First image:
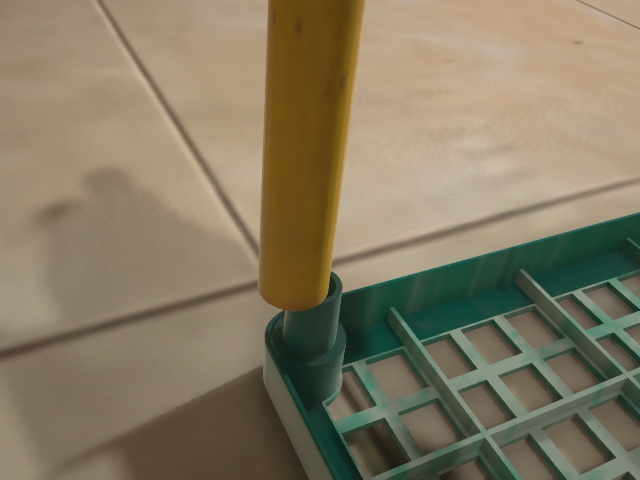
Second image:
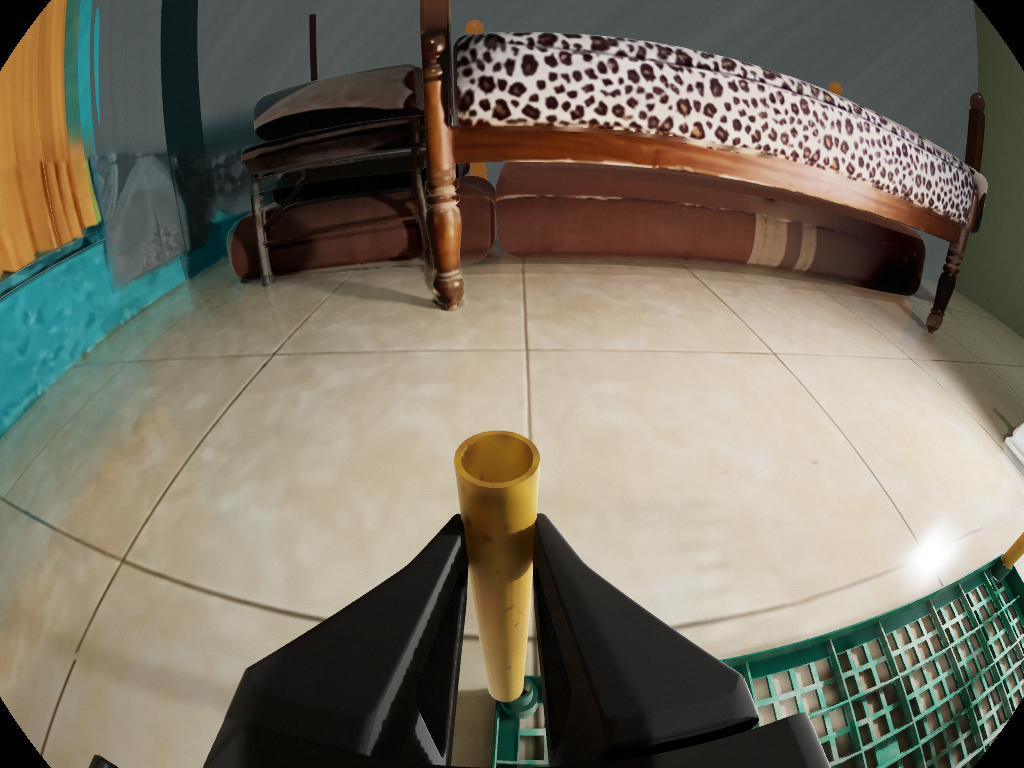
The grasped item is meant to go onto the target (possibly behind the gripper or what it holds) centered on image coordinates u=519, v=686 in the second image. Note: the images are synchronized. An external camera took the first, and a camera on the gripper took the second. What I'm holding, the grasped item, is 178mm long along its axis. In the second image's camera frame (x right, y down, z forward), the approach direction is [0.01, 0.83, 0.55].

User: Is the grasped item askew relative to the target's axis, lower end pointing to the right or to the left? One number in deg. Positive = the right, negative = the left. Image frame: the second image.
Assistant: -1
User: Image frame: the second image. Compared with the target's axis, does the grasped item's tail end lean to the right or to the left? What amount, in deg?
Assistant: right, 1 degree
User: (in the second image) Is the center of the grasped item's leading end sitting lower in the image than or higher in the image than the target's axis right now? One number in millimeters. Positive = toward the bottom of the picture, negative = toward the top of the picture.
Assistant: 0.5
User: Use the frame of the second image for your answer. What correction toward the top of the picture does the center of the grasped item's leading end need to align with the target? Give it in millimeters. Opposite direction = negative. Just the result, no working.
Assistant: 0.5
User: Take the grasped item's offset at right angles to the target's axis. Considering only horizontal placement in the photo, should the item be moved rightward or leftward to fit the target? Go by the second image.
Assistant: It should be moved rightward.
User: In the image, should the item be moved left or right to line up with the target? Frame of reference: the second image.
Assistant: Right
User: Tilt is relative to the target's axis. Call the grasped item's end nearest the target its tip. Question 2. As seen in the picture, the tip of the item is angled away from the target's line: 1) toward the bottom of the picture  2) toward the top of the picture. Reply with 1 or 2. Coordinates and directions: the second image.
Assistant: 1
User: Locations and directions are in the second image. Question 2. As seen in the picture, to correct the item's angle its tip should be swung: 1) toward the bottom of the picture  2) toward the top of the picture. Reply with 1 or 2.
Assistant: 2
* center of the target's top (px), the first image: (315, 284)
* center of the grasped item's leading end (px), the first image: (293, 286)
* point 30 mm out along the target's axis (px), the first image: (325, 199)
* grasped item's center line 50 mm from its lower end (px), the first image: (306, 123)
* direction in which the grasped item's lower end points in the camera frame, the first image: [-0.09, 0.79, 0.61]
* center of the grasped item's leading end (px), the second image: (505, 686)
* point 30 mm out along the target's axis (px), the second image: (519, 673)
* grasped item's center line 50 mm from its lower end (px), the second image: (504, 658)
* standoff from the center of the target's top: 2.5 mm
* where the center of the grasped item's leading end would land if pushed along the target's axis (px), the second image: (505, 687)
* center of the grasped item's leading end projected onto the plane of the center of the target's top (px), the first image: (292, 292)
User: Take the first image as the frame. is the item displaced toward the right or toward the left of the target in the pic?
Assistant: toward the left
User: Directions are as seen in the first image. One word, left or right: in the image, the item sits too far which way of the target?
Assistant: left
